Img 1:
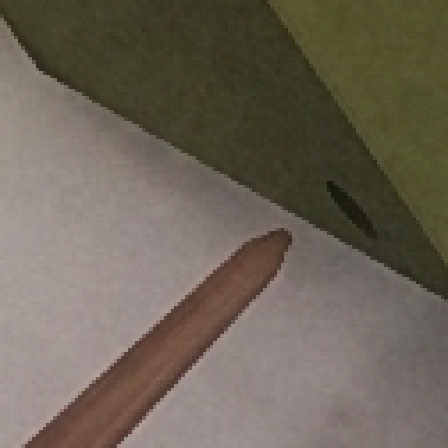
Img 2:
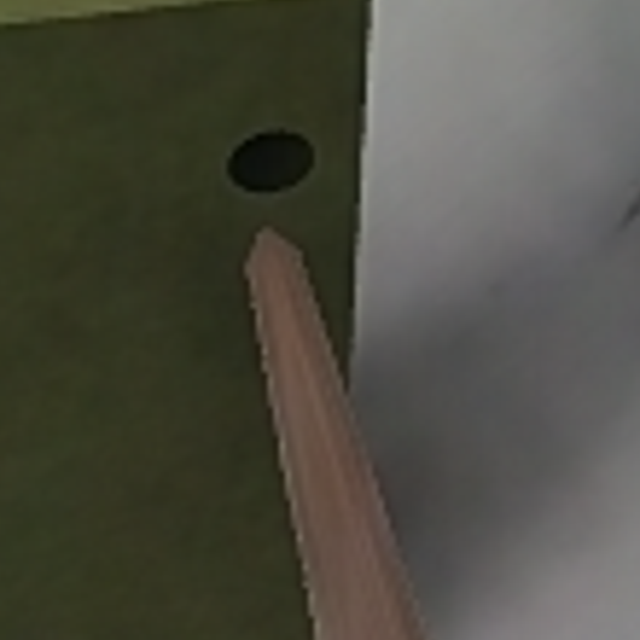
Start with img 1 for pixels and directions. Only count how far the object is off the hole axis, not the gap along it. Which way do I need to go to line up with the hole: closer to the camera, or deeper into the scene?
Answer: Closer to the camera.

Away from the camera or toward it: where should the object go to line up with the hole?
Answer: Toward it

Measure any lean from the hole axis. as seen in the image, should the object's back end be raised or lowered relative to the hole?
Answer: it should be raised.

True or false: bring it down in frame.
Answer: True

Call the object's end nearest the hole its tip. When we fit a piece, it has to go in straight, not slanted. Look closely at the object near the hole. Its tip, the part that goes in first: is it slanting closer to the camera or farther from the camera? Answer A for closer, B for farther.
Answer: B

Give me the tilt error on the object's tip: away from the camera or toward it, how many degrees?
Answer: Away from the camera, 12°

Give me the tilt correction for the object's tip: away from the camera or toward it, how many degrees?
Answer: Toward the camera, 12°
